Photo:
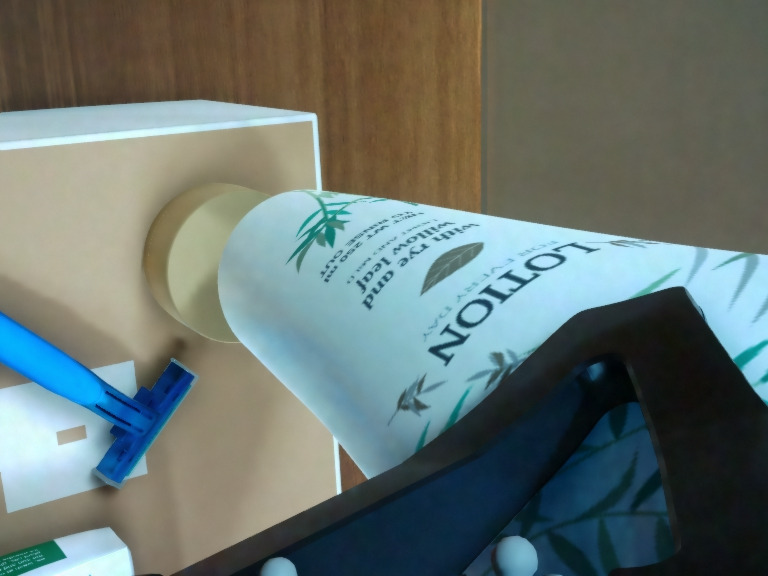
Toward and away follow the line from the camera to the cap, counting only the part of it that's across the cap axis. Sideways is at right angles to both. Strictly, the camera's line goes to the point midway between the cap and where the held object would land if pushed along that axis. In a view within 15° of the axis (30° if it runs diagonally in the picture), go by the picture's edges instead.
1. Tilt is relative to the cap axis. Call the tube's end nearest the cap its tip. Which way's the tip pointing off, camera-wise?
Away from the camera.

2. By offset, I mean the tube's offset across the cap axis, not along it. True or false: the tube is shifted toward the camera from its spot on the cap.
False

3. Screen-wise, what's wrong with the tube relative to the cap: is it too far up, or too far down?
It's too far up on the screen.

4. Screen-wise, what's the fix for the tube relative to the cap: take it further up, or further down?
Take it further down on the screen.
